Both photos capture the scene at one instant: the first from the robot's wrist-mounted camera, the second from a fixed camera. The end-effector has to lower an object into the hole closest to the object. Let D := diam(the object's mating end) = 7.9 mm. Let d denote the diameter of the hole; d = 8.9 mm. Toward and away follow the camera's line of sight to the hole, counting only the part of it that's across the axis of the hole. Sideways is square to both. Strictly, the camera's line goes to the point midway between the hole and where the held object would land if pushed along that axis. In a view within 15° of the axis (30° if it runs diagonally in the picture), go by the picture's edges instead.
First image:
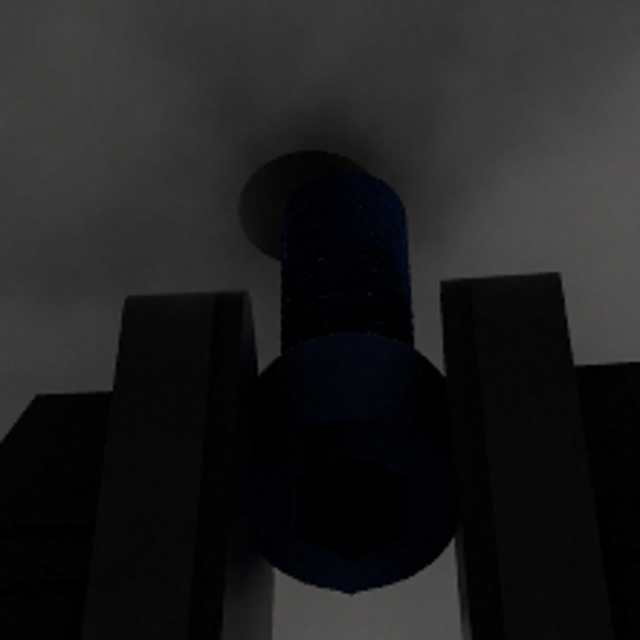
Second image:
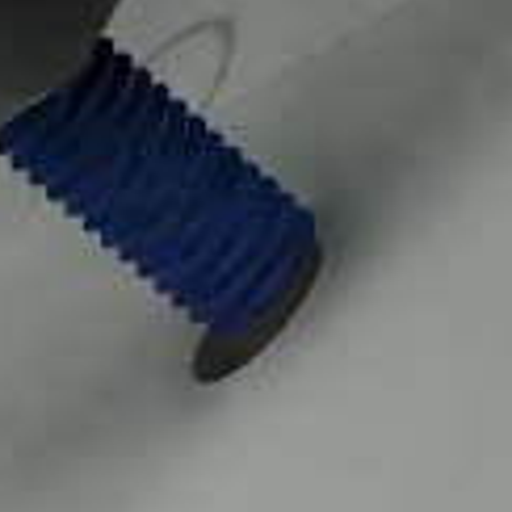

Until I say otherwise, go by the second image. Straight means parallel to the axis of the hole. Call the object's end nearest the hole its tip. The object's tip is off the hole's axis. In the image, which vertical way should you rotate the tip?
Up
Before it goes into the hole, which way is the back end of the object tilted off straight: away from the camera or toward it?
The back end is tilted 2° away from the camera.
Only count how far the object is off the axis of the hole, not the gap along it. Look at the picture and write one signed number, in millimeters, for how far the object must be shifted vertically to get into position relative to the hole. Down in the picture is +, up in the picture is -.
+1.5 mm
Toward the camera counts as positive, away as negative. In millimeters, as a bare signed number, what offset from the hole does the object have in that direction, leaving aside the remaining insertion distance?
1.5
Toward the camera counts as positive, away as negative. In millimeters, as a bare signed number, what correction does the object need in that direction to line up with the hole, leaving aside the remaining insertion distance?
-1.5
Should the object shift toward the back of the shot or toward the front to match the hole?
Toward the back
